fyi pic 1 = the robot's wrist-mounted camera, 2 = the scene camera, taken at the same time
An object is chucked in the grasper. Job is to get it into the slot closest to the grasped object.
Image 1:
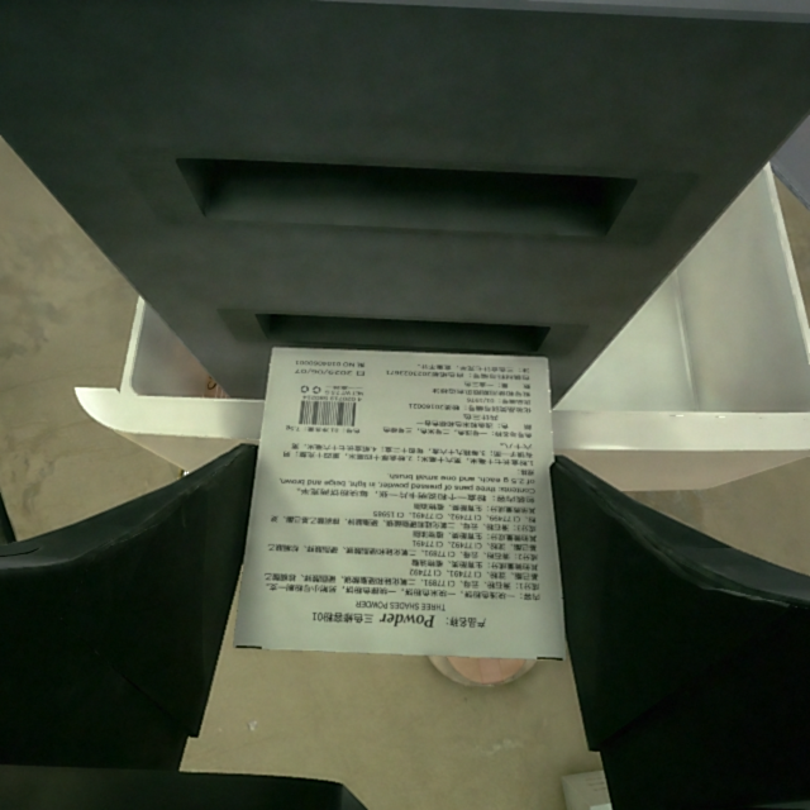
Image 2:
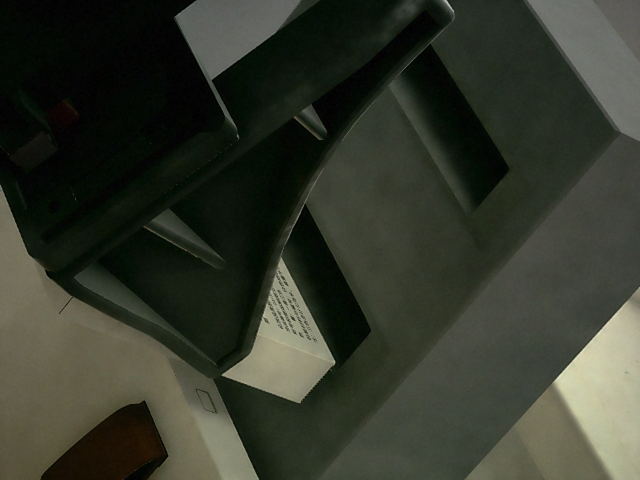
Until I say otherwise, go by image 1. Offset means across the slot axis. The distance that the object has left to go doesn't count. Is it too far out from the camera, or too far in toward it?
Too far out from the camera, 11 mm.
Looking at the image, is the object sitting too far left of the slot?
No
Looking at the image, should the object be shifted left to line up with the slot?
Yes
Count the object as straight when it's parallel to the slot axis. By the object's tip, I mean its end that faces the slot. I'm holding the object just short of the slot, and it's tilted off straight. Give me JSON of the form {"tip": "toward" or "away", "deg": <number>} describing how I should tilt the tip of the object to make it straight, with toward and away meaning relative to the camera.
{"tip": "toward", "deg": 2}
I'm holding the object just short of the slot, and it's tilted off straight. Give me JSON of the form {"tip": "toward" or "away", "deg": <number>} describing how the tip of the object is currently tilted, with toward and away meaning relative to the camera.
{"tip": "away", "deg": 2}
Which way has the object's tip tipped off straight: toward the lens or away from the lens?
Away from the lens, by 2°.
